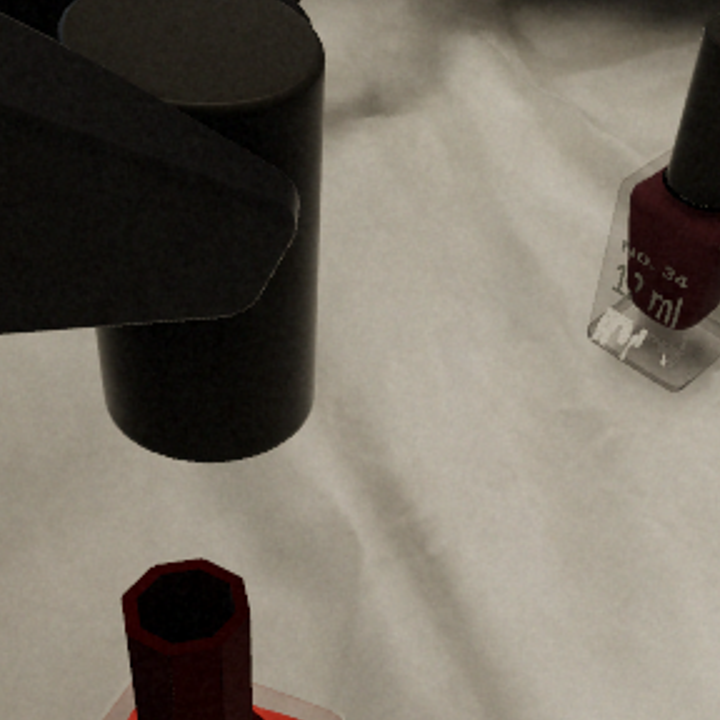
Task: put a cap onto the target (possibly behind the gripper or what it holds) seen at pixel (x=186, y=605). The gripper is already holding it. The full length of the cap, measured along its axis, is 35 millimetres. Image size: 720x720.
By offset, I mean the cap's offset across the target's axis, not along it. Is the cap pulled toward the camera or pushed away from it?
pulled
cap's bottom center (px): (212, 393)
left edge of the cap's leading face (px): (104, 396)
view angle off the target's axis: 37°
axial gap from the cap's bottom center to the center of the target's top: 33 mm
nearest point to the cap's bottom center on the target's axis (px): (168, 378)
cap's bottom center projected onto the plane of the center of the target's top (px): (222, 617)
